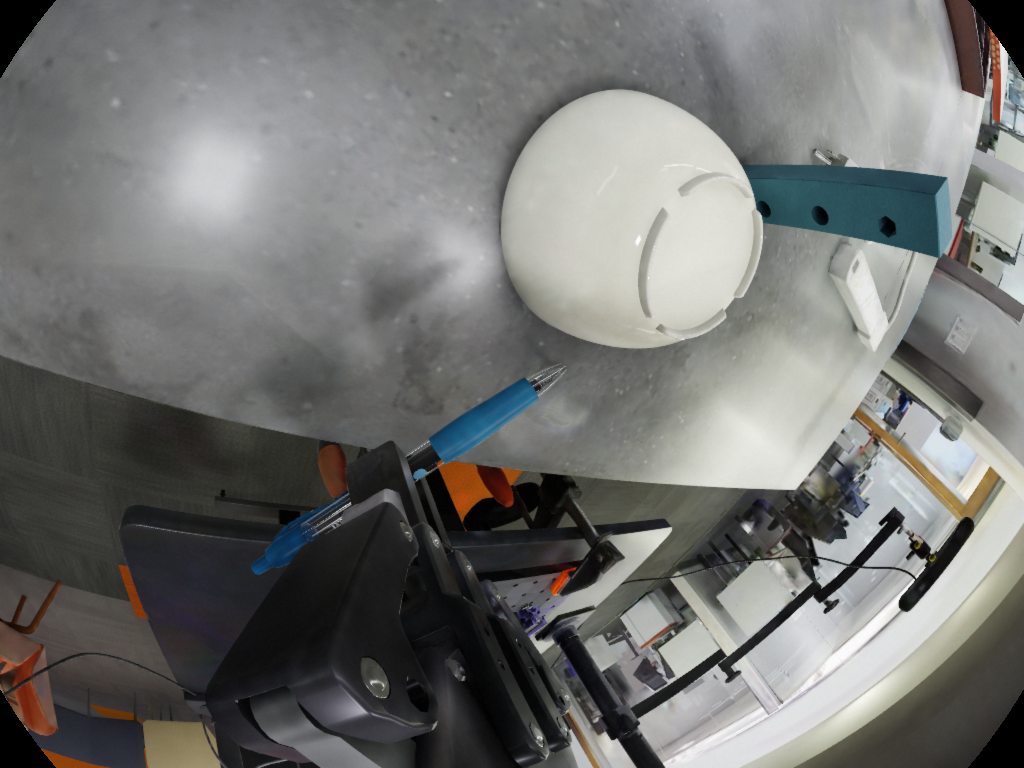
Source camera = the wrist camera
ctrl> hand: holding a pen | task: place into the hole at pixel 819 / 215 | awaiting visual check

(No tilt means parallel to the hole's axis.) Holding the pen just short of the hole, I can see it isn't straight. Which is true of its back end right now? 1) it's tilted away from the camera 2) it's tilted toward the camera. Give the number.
2
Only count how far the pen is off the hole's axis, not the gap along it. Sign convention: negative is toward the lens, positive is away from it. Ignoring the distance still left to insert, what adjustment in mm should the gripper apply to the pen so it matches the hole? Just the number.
2.3
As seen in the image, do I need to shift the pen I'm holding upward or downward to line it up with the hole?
downward
